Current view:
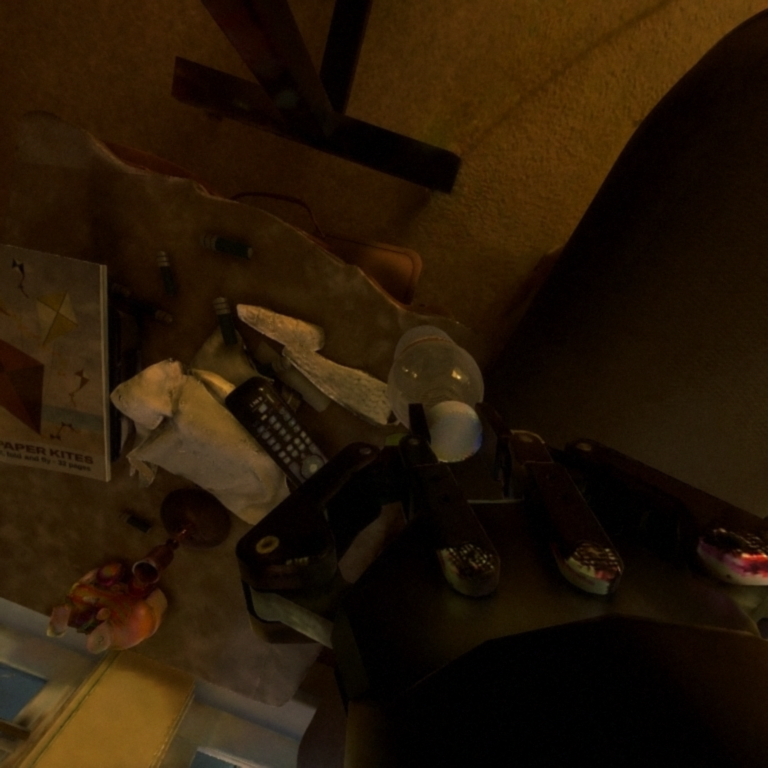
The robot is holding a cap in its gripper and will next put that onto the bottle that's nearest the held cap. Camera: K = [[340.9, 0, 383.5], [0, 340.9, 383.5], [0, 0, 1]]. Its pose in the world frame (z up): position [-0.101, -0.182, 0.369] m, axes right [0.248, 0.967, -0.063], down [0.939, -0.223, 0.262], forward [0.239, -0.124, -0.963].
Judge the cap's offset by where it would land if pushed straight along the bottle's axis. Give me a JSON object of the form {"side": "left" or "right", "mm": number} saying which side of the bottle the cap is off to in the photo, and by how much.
{"side": "right", "mm": 2}
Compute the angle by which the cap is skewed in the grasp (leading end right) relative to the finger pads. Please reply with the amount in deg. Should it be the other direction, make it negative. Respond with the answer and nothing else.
-0.3
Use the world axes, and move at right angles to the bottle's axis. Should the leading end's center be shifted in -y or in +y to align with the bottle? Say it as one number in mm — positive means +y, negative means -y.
-2
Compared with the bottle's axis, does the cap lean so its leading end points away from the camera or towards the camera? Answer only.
Towards
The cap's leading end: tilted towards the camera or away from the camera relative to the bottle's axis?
Towards
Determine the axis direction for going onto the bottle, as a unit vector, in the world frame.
[0.00, 0.00, -1.00]
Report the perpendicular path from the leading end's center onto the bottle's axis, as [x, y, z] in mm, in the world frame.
[-0.5, -2.0, 0.0]
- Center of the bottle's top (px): (441,412)
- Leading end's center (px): (449,426)
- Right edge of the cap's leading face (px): (478,418)
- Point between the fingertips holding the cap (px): (448,420)
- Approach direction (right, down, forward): [0.06, -0.26, 0.96]
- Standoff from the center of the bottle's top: 20 mm
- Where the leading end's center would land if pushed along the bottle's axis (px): (445,413)
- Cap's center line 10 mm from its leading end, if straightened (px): (452,435)
